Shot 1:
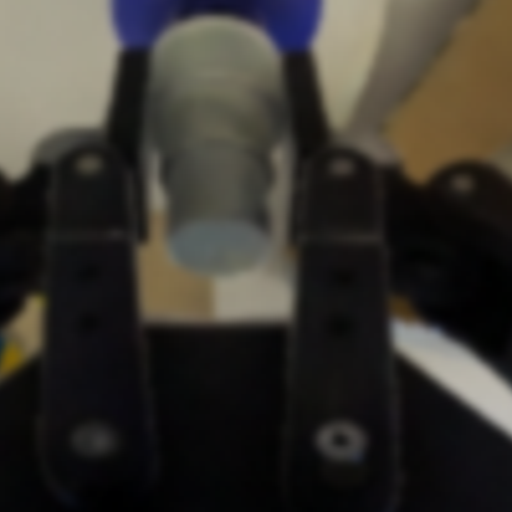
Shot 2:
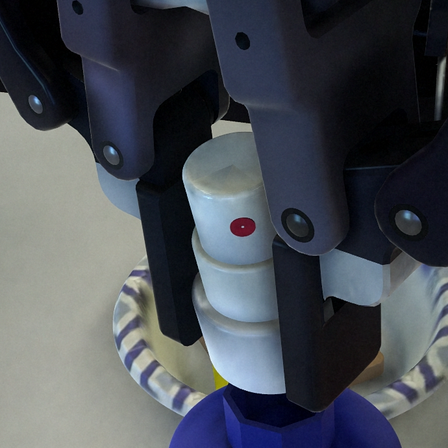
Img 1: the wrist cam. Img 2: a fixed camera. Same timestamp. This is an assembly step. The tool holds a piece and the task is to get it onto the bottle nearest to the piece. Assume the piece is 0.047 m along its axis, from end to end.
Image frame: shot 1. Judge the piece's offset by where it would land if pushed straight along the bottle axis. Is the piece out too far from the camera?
No
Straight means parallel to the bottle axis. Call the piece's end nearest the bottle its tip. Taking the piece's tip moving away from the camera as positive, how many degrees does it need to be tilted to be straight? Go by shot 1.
9°
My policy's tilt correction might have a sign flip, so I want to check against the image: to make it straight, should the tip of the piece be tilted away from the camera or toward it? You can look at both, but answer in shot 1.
The tip should be tilted away from the camera.
